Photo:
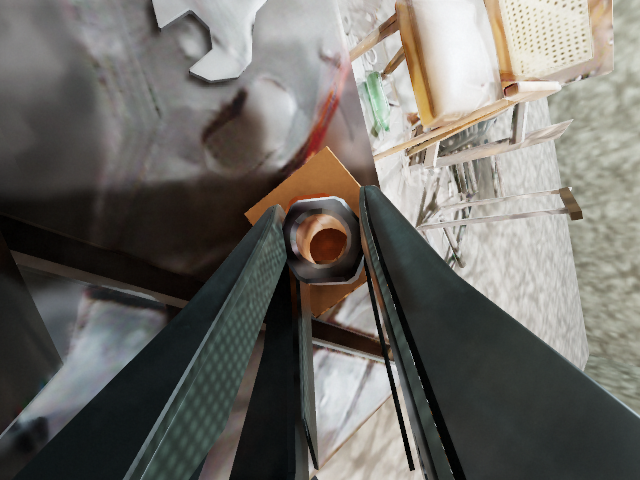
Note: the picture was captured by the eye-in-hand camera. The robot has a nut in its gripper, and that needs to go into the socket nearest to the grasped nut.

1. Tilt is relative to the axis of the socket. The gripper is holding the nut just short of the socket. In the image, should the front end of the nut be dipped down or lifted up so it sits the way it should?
up
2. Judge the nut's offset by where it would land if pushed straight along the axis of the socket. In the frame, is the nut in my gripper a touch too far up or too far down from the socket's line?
down
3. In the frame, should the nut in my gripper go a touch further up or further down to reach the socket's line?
up
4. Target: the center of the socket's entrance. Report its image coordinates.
(313, 227)
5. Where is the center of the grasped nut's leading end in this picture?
(331, 249)
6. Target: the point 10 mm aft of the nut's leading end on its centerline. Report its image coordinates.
(324, 242)
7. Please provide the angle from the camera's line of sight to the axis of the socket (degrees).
15
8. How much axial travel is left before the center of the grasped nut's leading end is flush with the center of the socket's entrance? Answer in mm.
7 mm
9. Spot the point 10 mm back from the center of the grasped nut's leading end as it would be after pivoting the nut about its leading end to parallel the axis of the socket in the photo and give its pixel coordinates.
(325, 247)
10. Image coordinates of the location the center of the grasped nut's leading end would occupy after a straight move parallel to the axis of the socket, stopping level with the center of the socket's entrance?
(334, 250)
